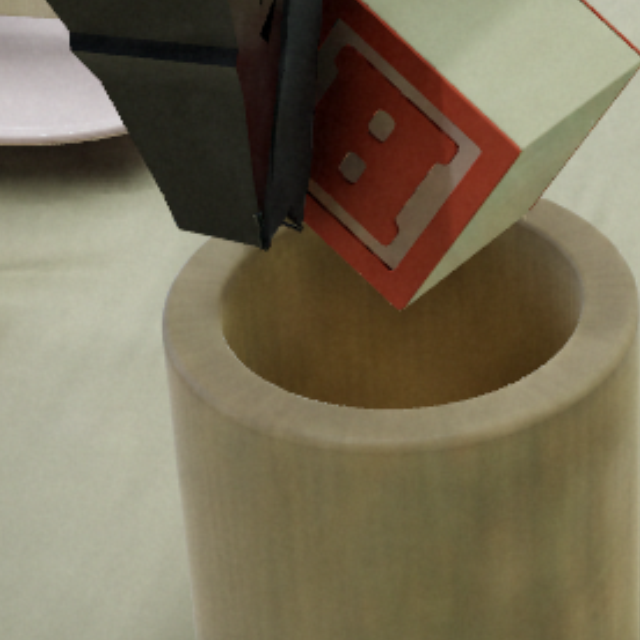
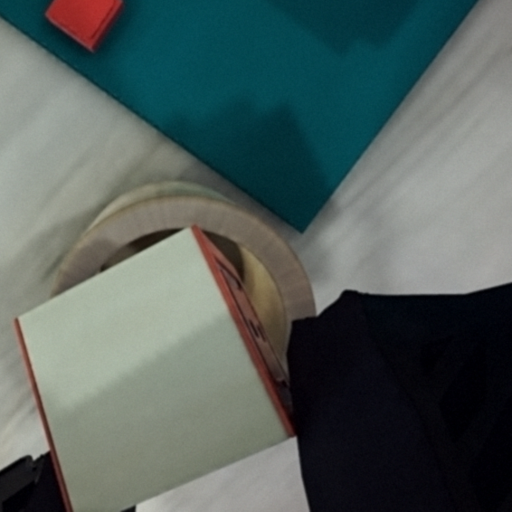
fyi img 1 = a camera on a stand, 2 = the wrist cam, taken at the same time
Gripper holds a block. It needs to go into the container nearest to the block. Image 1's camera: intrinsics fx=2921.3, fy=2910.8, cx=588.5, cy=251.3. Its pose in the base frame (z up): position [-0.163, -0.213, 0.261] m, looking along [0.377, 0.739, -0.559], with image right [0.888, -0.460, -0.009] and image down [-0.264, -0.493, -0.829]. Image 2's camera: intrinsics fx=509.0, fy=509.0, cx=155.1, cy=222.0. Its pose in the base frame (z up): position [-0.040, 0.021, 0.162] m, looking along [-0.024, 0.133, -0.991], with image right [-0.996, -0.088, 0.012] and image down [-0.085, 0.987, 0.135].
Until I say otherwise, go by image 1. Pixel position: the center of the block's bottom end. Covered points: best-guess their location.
(379, 178)

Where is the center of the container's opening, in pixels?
(401, 297)

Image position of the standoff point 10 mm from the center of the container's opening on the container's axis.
(397, 229)

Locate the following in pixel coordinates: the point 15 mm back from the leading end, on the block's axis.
(437, 97)

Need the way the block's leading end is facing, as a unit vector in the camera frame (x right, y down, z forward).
[-0.49, 0.62, 0.61]

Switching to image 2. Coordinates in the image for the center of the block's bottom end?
(194, 374)

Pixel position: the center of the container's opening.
(182, 331)

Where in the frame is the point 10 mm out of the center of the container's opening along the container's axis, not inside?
(185, 349)

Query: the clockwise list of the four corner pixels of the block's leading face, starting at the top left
(97, 335), (234, 266), (309, 420), (150, 489)

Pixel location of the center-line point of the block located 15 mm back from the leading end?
(168, 372)

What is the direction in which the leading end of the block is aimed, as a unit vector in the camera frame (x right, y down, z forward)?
[0.33, 0.29, 0.90]

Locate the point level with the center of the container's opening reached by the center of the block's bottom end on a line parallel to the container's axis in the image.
(187, 340)

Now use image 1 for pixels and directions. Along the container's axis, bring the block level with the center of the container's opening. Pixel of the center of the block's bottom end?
(385, 293)

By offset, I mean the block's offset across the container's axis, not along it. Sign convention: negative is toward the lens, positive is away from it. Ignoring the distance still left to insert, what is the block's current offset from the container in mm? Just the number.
1.2

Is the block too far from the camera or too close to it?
Too far from the camera, by 1.2 mm.

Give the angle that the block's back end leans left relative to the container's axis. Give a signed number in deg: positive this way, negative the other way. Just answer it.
-29

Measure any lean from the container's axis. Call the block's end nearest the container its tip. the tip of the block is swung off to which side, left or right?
left

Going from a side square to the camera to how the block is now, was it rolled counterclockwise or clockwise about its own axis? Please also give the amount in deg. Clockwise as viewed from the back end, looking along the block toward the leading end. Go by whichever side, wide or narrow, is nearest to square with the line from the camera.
12° clockwise

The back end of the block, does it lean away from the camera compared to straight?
No

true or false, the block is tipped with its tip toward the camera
false

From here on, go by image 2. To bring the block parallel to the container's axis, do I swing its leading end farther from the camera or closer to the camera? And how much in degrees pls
29° closer

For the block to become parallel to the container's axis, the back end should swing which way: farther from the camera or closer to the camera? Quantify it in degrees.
29° farther

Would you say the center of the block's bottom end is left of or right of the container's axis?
right

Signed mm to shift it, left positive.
0.7 mm

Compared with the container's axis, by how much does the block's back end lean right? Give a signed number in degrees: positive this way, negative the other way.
-15
